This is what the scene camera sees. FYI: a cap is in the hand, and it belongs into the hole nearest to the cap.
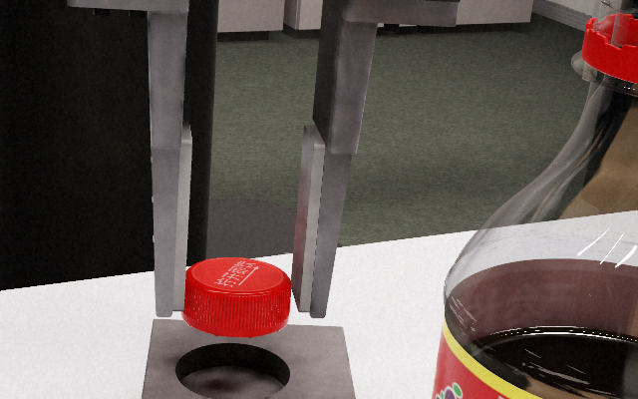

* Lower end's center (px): (234, 316)
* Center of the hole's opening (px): (233, 370)
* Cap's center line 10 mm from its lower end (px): (237, 282)
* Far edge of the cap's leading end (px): (236, 296)
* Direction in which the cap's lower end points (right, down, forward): [-0.09, 0.95, 0.30]
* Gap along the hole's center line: 14.6 mm
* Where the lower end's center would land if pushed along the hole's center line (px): (232, 363)
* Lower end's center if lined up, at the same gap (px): (235, 323)
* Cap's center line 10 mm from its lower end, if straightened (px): (236, 283)
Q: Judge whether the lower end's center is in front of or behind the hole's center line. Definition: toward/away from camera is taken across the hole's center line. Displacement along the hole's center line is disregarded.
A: Behind
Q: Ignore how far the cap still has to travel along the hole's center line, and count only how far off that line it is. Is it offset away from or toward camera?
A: Away
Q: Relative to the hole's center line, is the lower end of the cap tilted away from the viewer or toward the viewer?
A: Toward
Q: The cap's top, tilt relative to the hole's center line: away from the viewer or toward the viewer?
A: Away
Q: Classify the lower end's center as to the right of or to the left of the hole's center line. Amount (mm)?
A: 0.4 mm left
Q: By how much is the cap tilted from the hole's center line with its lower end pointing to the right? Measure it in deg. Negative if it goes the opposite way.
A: 0
